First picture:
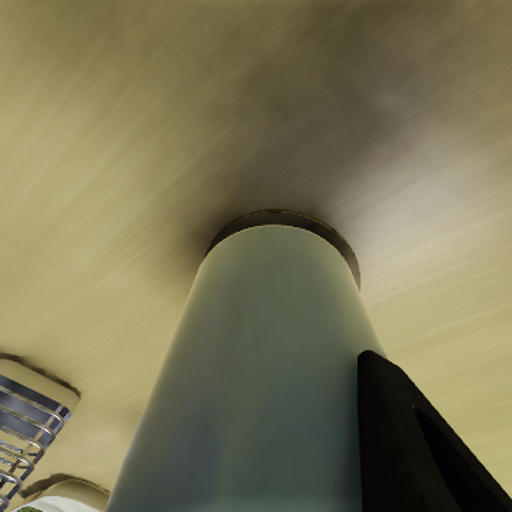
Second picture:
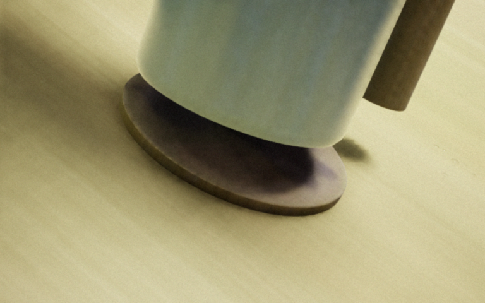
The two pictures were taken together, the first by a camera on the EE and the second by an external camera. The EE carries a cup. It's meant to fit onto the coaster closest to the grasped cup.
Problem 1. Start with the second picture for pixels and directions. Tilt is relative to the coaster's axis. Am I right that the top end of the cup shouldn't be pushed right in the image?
No

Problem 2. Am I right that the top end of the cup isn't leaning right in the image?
Yes

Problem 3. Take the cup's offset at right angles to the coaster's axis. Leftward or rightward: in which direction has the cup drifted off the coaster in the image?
Leftward

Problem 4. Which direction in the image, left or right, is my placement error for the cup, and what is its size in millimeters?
Left, 4.4 mm

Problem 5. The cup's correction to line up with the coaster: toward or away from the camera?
Away

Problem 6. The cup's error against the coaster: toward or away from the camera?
Toward

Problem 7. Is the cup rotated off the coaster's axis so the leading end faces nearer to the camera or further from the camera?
nearer
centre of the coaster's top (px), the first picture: (279, 285)
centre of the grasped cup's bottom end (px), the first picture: (275, 292)
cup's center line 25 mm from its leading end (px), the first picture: (275, 328)
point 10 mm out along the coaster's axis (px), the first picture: (277, 296)
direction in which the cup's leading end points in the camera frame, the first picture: [-0.04, -0.52, 0.85]
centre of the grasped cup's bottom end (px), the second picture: (239, 98)
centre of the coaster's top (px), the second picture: (238, 131)
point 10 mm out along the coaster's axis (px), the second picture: (248, 108)
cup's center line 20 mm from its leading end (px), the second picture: (259, 47)
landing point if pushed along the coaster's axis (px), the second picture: (225, 128)
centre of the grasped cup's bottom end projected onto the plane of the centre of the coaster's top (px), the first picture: (278, 277)
